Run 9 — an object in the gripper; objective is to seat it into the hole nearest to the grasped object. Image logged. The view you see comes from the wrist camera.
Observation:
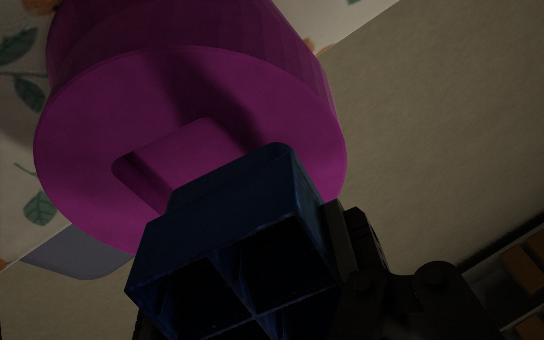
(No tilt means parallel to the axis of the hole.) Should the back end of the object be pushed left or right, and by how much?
Right, 3°

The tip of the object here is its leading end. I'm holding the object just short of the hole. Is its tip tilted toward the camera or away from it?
Away from the camera.

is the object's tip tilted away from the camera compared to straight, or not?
yes

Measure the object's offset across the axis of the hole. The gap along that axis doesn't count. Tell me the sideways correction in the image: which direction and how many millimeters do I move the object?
Left, 26.8 mm

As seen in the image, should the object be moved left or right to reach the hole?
Left

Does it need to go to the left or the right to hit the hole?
left

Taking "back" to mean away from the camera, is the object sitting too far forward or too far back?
too far forward
